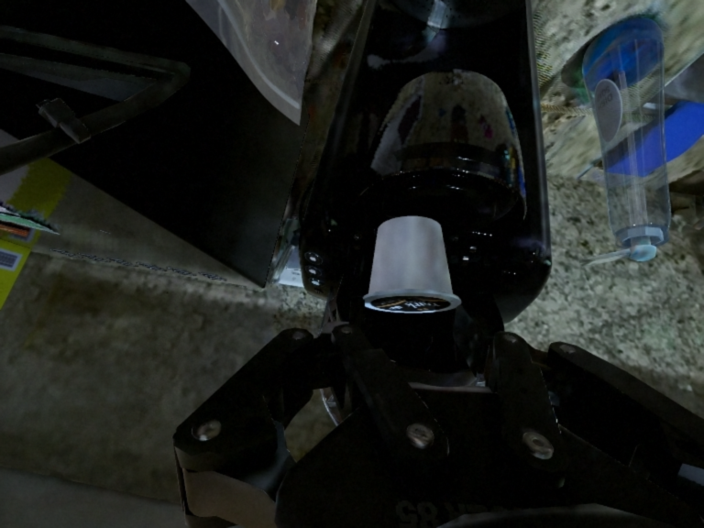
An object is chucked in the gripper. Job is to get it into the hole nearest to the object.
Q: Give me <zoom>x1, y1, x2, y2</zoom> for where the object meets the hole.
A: <zoom>290, 100, 530, 340</zoom>
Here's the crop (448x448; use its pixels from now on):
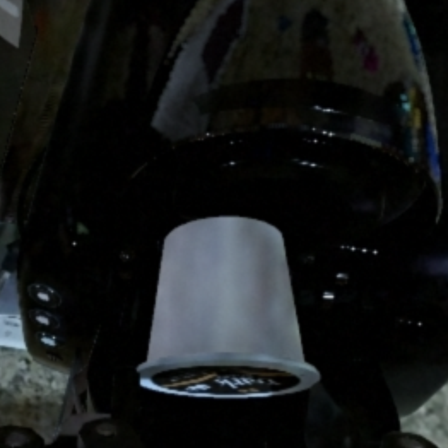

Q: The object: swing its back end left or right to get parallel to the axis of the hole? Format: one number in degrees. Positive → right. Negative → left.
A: -7

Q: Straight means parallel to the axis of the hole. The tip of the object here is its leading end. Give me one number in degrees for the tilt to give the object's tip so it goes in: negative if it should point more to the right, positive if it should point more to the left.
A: -7°

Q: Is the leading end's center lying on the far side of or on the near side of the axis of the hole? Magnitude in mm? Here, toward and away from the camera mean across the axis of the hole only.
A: Near side, 3.8 mm

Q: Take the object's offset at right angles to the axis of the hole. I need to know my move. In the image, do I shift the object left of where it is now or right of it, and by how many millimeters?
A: Right of it, 14.3 mm

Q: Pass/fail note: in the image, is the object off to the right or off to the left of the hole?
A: Off to the left

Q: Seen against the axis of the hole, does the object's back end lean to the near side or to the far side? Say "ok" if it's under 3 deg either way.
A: ok

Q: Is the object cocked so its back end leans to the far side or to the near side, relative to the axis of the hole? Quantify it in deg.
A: Near side, 1 deg
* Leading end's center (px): (222, 243)
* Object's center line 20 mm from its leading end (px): (223, 305)
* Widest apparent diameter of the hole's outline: 153 px
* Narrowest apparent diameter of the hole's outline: 69 px
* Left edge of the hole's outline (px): (197, 210)
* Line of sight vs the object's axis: 65 deg
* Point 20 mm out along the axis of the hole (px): (266, 275)
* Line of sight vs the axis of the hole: 63 deg
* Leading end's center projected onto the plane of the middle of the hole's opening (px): (226, 207)
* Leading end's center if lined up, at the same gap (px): (268, 252)
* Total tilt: 7 deg
